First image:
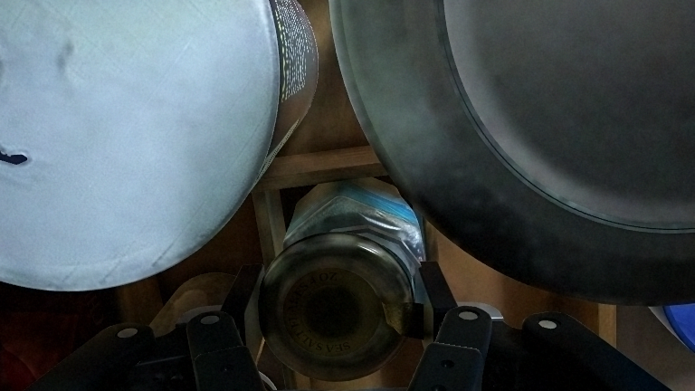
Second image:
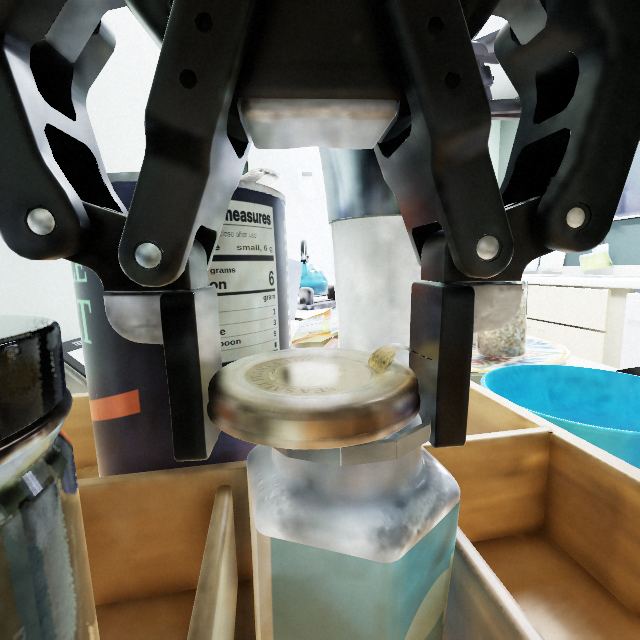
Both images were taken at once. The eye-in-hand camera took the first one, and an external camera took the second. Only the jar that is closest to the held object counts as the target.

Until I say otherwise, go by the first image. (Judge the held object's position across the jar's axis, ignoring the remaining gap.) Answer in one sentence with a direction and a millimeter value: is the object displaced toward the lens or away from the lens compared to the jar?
It is displaced 2.8 mm away from the lens.
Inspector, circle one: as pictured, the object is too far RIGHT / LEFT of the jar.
Left
